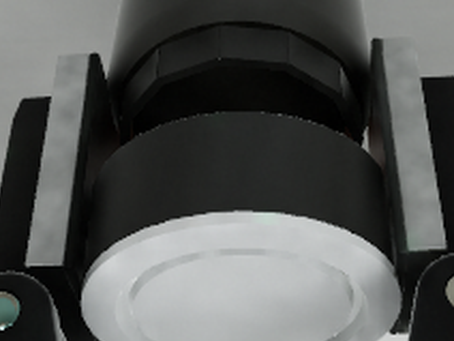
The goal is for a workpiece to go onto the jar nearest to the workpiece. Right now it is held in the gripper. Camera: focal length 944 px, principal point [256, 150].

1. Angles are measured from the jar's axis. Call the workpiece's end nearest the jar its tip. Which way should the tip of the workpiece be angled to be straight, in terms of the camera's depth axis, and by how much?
Away from the camera, 7°

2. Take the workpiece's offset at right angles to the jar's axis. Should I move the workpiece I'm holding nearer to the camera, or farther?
I should move it nearer.

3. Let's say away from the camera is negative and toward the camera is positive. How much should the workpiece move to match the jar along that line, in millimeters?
+1.8 mm

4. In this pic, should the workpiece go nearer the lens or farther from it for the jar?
Nearer
